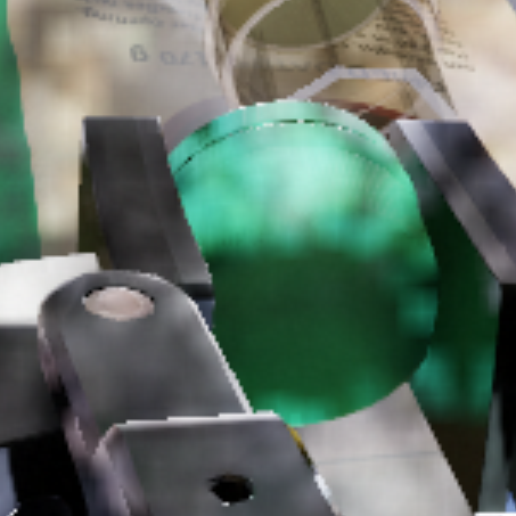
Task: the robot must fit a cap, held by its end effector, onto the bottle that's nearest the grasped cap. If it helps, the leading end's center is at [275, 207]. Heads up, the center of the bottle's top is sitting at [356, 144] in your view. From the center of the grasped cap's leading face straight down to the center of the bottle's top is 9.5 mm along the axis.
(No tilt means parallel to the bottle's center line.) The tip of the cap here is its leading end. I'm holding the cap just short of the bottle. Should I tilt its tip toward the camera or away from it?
Toward the camera.
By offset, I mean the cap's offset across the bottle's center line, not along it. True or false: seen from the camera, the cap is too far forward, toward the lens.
True
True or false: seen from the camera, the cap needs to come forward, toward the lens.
False
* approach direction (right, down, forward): [-0.08, -0.63, 0.77]
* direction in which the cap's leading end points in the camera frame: [-0.06, -0.56, 0.83]
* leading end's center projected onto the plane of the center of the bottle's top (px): [260, 143]
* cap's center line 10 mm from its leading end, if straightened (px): [293, 280]
